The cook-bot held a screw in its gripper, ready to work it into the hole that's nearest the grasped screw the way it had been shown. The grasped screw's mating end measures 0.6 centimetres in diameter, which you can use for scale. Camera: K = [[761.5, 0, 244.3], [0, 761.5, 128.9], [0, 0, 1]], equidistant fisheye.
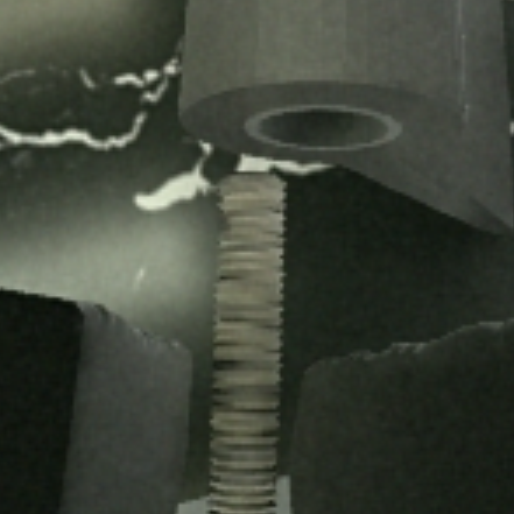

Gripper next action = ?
Move the screw 6.1 mm to the right. Then push it straight in.

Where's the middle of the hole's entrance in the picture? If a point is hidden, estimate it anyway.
(322, 129)

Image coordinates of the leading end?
(252, 177)

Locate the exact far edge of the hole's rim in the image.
(319, 147)

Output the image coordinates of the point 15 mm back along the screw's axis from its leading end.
(247, 345)

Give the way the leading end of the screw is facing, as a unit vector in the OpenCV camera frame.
[0.03, -0.95, 0.31]

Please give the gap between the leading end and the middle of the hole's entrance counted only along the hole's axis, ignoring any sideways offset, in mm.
4.1

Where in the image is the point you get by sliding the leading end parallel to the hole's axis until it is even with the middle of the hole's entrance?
(254, 133)
